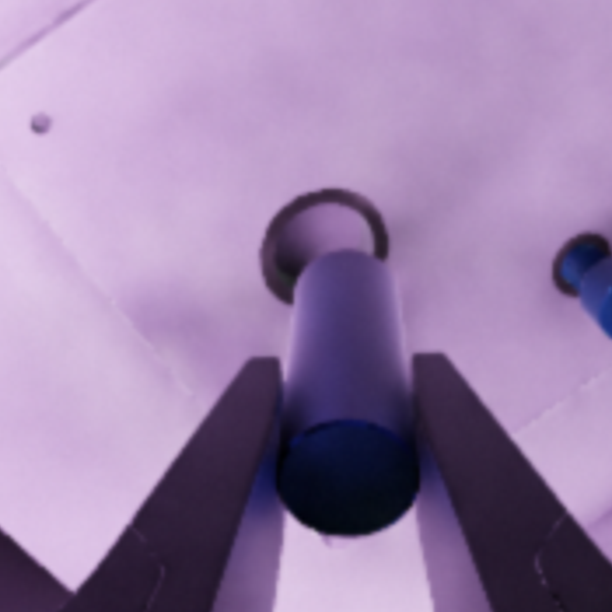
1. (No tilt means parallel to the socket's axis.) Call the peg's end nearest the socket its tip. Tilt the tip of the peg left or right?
Left
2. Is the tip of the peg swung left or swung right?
It's swung right.
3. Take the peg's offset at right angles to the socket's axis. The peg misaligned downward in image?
Yes
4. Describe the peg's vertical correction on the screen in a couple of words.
Move it up
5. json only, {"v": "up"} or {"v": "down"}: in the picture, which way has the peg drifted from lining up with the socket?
{"v": "down"}
